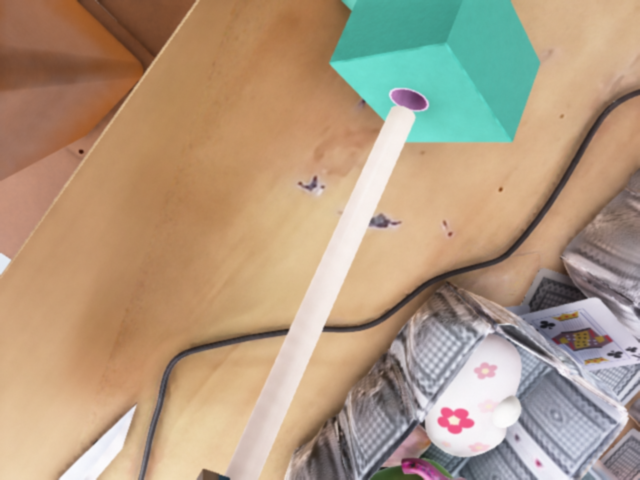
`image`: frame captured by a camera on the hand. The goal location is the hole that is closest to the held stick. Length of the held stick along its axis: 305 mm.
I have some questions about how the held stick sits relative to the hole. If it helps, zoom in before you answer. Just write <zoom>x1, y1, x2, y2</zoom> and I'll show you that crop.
<zoom>320, 60, 460, 200</zoom>
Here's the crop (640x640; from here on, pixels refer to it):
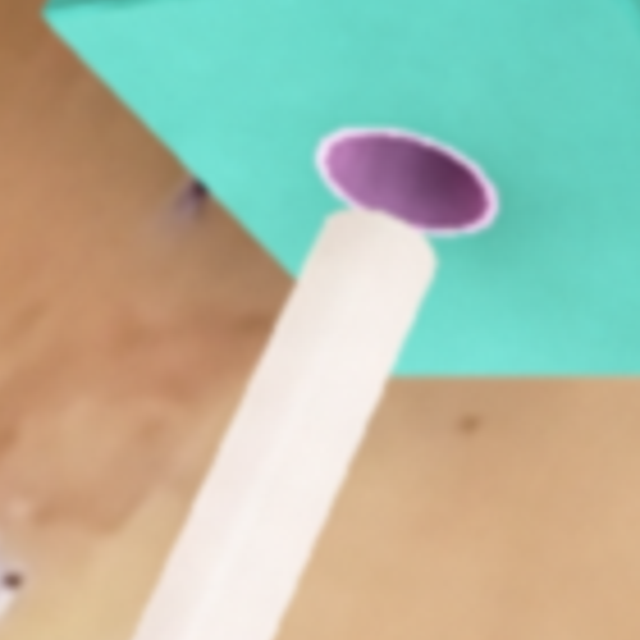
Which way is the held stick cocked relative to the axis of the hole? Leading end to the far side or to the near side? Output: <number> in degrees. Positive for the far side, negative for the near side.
6.1
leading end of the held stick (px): [379, 246]
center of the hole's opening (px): [406, 182]
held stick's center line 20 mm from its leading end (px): [300, 433]
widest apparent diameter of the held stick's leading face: 120 px
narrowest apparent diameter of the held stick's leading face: 69 px
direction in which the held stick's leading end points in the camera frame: [0.39, -0.88, 0.27]
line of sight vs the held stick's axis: 56.9°
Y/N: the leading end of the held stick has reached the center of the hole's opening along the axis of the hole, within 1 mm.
no
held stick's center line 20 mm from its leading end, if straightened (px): [299, 444]
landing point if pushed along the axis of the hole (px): [406, 179]
